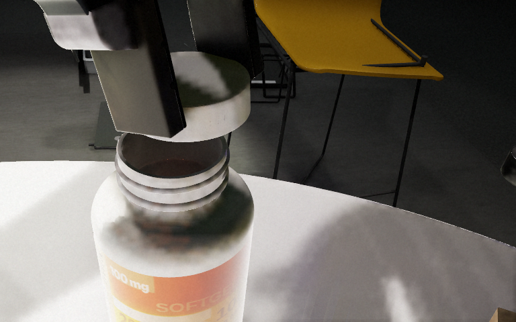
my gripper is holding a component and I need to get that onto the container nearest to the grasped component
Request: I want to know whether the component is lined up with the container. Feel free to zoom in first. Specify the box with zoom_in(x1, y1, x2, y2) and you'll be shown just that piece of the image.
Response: zoom_in(40, 10, 300, 270)
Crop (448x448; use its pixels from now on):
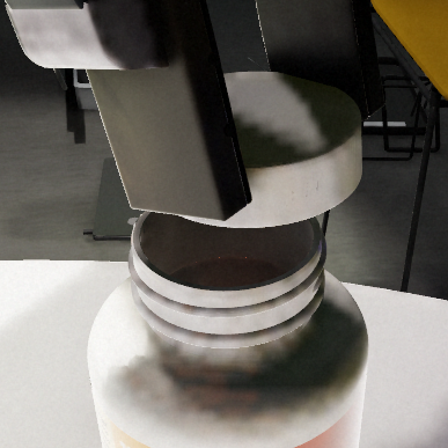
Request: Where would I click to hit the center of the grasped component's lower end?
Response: [254, 169]
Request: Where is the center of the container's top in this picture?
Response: [227, 232]
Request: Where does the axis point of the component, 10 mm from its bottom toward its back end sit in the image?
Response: [251, 121]
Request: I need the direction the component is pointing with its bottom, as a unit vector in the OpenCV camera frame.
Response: [-0.02, 0.82, 0.58]
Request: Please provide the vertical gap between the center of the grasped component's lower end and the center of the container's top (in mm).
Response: 9.3
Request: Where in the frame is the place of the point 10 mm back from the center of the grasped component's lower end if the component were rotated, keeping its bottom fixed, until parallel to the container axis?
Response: [254, 122]
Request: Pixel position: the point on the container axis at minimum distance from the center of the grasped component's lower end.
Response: [225, 189]
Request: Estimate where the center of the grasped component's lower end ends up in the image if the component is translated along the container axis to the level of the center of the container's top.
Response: [255, 211]
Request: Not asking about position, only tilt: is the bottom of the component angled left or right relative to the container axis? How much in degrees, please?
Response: 3° right
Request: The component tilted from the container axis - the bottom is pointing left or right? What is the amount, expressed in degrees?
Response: 3° right
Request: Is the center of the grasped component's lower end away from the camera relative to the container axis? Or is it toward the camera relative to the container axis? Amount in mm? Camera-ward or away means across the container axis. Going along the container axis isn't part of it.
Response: 6.7 mm away
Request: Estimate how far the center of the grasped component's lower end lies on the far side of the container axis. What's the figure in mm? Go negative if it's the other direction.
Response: 6.7
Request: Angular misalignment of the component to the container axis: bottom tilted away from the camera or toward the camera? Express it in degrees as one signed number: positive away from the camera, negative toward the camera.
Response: -3
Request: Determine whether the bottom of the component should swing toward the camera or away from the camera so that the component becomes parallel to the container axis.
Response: Away
